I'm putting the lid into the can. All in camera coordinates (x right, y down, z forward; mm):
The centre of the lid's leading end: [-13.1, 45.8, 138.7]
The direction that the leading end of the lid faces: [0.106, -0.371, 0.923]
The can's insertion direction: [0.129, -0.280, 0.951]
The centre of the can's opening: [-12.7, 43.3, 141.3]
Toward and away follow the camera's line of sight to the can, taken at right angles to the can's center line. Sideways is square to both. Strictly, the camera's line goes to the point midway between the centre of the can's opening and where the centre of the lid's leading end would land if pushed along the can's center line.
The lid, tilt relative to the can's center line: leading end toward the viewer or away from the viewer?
Toward
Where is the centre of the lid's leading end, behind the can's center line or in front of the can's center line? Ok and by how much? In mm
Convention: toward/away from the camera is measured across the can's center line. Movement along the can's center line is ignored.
Behind, 2 mm
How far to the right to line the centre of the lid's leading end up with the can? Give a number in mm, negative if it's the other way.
-1
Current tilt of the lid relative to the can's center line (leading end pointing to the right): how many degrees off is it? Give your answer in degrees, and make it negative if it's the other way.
-3
